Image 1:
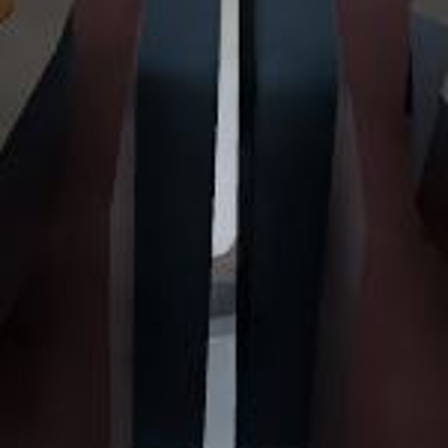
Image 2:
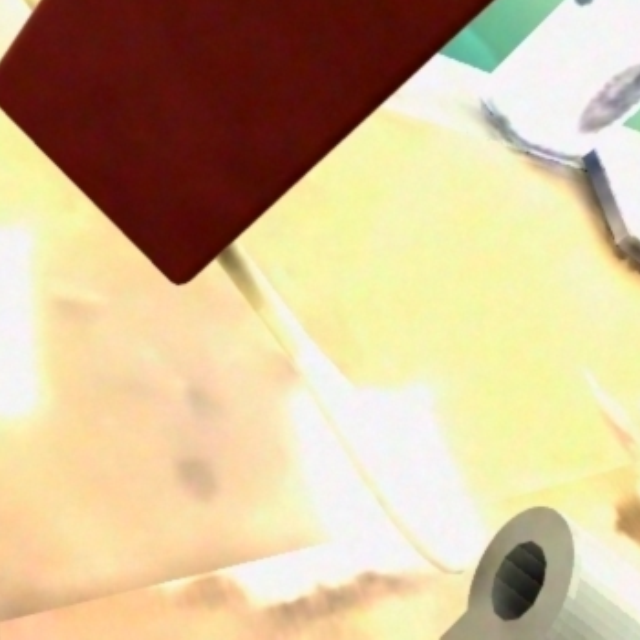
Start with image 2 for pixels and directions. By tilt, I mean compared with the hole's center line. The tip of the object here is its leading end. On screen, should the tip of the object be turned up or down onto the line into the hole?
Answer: up

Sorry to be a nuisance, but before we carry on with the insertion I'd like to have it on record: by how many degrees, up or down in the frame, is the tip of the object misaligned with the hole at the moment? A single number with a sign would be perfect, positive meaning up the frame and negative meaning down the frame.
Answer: -15°

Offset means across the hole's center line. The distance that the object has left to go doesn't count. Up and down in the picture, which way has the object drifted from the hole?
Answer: Down

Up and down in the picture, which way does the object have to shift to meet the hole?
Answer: Up

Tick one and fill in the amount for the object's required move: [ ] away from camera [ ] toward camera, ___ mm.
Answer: Toward camera, 2 mm
